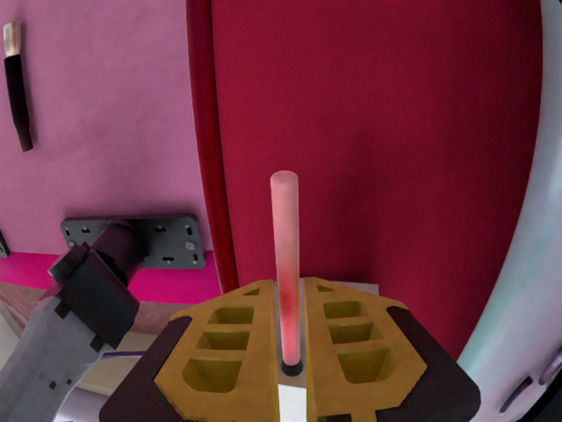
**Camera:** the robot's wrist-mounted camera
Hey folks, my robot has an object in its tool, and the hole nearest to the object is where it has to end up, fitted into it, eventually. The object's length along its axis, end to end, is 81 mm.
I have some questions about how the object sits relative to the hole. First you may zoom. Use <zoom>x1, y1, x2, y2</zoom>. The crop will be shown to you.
<zoom>240, 300, 340, 400</zoom>
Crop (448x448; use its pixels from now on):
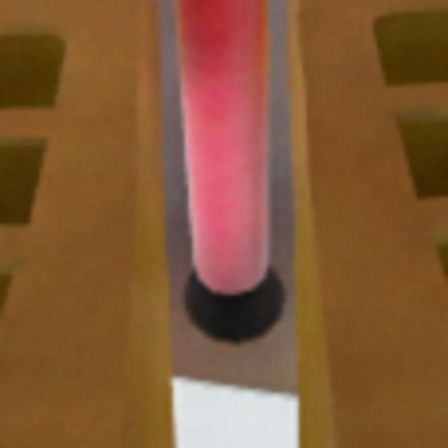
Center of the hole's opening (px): (234, 297)
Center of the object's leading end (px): (231, 264)
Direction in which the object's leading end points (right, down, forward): [0.05, 0.88, 0.47]
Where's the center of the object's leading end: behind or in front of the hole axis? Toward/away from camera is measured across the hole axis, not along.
Behind
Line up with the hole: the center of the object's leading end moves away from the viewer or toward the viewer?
Toward
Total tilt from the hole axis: 1.4°
